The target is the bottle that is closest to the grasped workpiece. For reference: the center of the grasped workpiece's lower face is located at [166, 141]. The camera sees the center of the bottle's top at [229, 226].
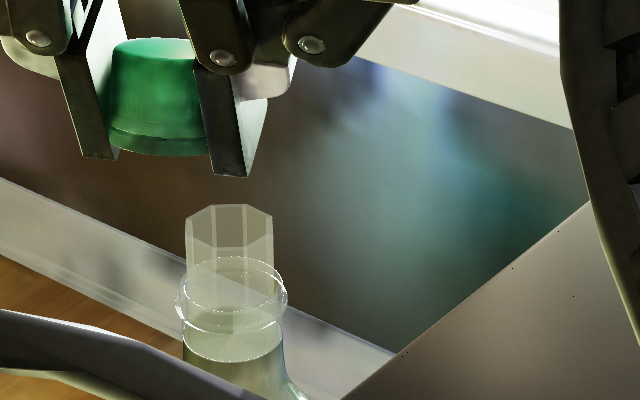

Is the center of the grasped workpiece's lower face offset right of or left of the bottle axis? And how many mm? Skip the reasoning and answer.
left, 13.1 mm

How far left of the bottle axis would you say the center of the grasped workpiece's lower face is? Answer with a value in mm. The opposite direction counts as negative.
13.1

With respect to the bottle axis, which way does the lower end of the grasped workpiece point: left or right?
left

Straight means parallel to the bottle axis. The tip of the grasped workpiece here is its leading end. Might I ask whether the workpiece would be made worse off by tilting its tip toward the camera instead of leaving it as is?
Yes

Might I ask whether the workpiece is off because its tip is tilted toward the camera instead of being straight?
Yes
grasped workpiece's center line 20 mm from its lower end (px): [170, 51]
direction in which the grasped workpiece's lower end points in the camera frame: [-0.08, 0.96, 0.27]
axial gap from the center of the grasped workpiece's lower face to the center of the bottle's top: 22.7 mm
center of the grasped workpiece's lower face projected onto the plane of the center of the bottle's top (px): [170, 229]
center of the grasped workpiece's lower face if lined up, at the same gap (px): [226, 138]
